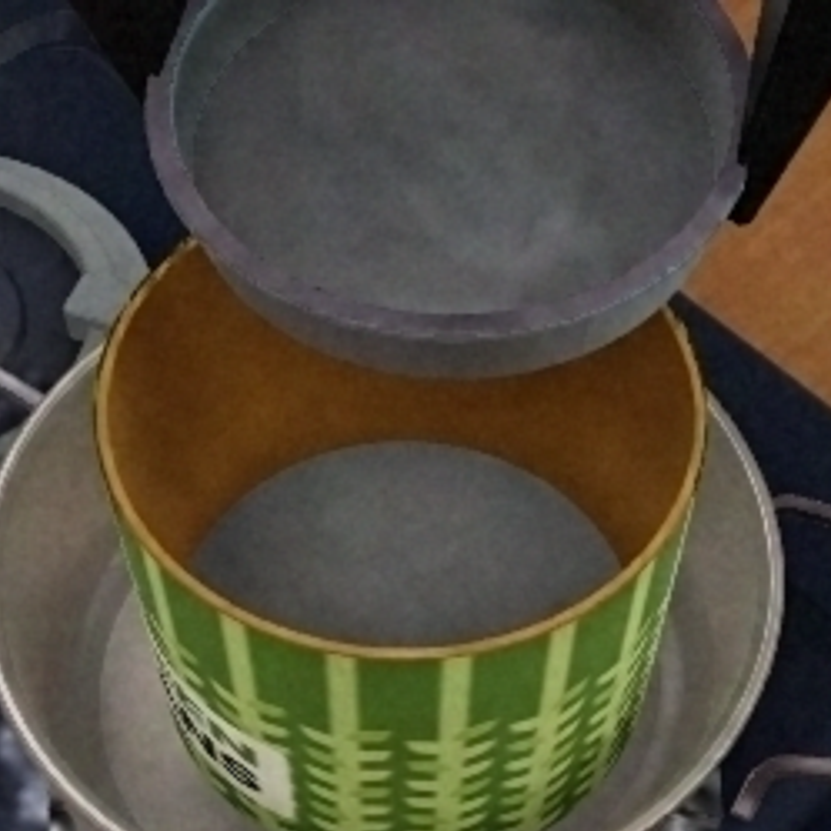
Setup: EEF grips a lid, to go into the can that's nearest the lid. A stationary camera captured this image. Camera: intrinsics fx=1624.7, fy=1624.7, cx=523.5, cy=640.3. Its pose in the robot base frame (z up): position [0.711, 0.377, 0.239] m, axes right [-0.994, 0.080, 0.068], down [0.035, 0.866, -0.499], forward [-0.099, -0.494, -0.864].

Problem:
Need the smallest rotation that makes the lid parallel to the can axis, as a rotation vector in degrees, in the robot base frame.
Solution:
[3, -2, 0]
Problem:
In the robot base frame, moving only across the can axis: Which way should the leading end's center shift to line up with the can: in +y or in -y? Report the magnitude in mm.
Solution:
+y, 29 mm
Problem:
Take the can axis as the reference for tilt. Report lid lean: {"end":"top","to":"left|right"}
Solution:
{"end":"top","to":"left"}
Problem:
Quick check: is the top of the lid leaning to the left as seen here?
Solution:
Yes.
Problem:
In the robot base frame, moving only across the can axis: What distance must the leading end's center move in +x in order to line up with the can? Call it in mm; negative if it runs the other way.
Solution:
7
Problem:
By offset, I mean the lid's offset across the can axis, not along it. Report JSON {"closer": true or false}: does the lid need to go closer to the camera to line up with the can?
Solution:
{"closer": true}
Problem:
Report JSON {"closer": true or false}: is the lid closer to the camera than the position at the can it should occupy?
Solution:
{"closer": false}
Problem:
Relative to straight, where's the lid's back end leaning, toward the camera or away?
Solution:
It's leaning toward the camera.
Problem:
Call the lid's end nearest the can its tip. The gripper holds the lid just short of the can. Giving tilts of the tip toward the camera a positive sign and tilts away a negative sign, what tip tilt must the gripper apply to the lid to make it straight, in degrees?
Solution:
+3°
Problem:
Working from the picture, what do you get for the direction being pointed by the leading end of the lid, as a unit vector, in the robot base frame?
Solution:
[-0.04, -0.04, -1.00]
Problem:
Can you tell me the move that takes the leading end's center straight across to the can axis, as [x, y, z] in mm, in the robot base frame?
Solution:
[6.8, 28.5, 0.0]
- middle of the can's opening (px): (404, 394)
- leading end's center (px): (455, 164)
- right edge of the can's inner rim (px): (696, 405)
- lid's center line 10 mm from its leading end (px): (454, 96)
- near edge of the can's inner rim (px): (395, 650)
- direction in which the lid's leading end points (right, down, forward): [-0.03, 0.46, 0.89]
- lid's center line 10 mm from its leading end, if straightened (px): (458, 92)
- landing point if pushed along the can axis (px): (454, 192)
